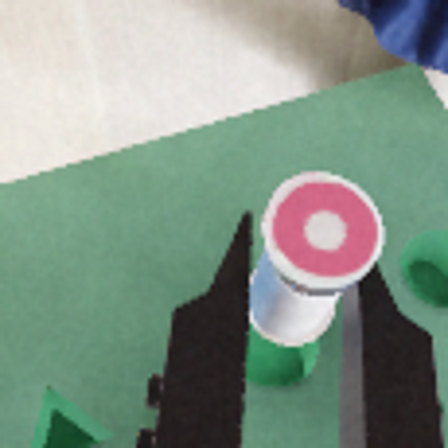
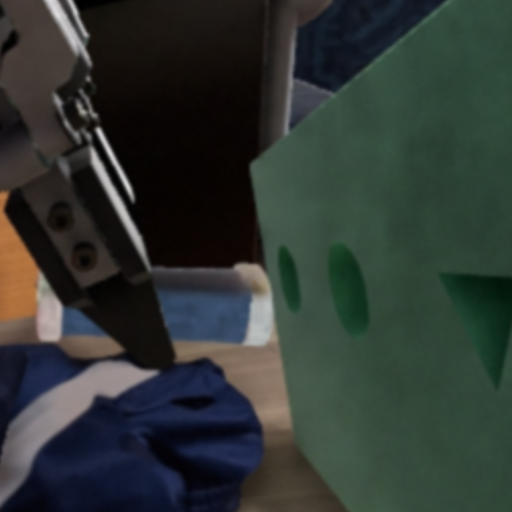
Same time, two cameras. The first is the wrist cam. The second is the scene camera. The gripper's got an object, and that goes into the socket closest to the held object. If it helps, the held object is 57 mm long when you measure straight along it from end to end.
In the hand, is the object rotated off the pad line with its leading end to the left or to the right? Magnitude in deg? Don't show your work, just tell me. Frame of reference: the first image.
1° left
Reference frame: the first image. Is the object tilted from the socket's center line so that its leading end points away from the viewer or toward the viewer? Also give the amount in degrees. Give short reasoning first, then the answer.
If it were straight, the object would be seen about 24° from end-on
It's seen about 16° from end-on
Its back end leans 24 - 16 = 8° toward the viewer, so its leading end points away from the viewer
Final answer: 8° away
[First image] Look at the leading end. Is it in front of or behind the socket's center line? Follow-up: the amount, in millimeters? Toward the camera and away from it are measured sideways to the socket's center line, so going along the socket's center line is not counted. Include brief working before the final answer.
The first image: leading end at (287, 303), socket at (272, 341)
The second image: leading end at (261, 304), socket at (346, 289)
Let g be the gap along the axis, d the offset away from the first image's camera, and s the offset to the right in the first image
s ≈ -0.1 mm
In the first image it looks 9.3 mm out along the axis: 0.36 g + 0.93 d = 9.3
In the second image it looks 18.8 mm out along the axis: 0.95 g + 0.24 d + 0.18 s = 18.8
Solving: g = 19.2 mm, d = 2.6 mm
Final answer: 2.6 mm behind
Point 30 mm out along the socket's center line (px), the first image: (292, 294)
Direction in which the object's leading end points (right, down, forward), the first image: [-0.21, 0.40, 0.89]
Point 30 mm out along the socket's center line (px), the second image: (216, 302)
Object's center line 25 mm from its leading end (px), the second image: (160, 303)
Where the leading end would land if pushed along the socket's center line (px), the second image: (345, 296)
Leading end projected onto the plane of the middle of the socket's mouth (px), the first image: (275, 332)
